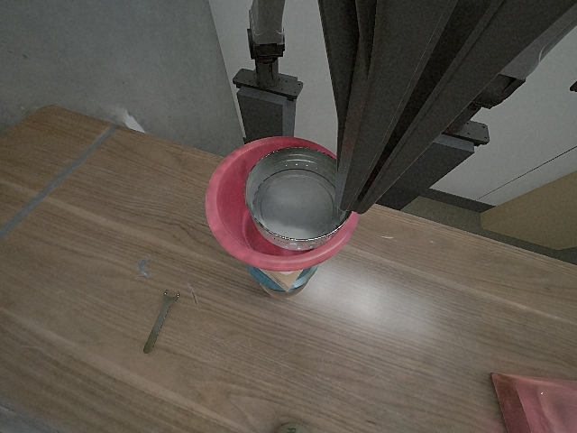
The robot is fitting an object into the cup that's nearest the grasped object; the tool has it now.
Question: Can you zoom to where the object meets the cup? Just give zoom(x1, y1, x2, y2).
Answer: zoom(140, 110, 420, 390)
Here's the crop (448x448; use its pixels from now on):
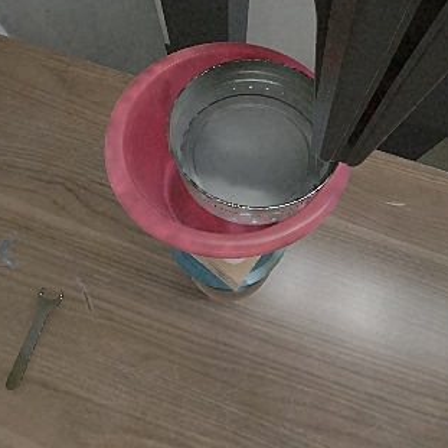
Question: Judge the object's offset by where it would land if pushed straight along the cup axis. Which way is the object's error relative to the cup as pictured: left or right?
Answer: Right
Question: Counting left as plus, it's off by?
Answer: -6.3 mm
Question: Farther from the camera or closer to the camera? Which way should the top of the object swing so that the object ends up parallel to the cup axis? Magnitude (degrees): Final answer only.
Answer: 0°
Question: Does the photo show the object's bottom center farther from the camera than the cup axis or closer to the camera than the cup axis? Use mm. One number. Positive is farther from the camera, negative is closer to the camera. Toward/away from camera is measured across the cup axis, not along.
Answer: -10.4
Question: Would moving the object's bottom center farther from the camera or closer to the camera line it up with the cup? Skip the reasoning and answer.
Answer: farther
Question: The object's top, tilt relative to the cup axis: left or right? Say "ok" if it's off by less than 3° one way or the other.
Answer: ok
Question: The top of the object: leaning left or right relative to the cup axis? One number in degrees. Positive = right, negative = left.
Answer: 0
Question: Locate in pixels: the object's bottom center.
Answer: [251, 155]
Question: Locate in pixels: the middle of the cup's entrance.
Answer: [229, 128]
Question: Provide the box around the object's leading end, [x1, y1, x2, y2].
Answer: [179, 98, 322, 226]
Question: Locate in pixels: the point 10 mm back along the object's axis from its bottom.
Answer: [254, 134]
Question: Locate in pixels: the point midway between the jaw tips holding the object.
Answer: [334, 159]
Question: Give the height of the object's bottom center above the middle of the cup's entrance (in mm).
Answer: 4.0 mm
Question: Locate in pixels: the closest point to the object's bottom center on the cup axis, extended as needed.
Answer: [230, 120]
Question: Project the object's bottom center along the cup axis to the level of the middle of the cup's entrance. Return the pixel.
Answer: [250, 162]
